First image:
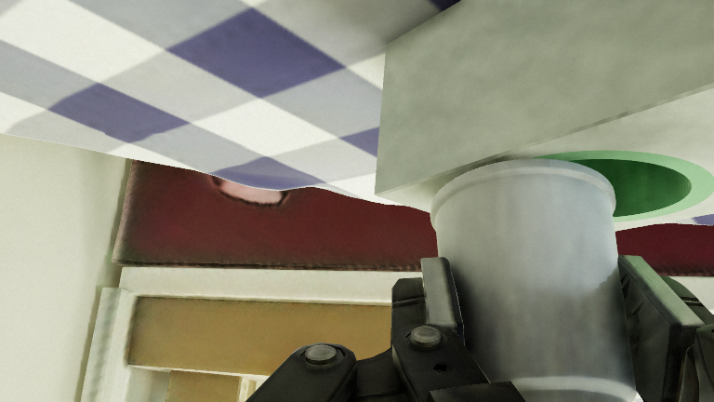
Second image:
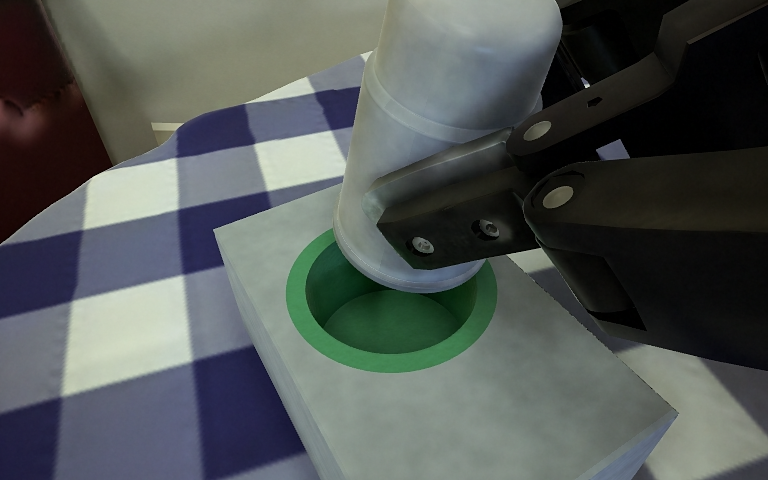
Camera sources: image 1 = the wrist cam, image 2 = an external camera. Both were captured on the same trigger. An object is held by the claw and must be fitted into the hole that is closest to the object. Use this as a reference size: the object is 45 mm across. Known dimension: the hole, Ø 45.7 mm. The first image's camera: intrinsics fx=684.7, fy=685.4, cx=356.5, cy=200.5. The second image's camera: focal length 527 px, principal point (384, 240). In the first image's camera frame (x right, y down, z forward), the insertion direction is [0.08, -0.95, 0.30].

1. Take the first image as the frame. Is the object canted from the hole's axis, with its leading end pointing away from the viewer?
yes

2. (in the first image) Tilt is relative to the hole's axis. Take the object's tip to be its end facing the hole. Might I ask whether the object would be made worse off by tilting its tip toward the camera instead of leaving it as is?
No

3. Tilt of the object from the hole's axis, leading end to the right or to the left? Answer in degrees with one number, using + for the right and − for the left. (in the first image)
-7

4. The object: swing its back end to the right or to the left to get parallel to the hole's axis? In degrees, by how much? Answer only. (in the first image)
7 degrees left
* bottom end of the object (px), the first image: (519, 206)
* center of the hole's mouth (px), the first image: (590, 192)
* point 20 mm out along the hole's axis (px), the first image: (592, 270)
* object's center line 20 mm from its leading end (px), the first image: (528, 280)
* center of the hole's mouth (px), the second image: (391, 281)
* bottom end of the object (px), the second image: (411, 226)
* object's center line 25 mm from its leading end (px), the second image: (430, 162)
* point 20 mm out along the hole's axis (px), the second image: (390, 226)
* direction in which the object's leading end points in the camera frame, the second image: [-0.15, 0.62, 0.77]
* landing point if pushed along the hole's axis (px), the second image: (411, 239)
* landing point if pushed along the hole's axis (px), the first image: (520, 187)
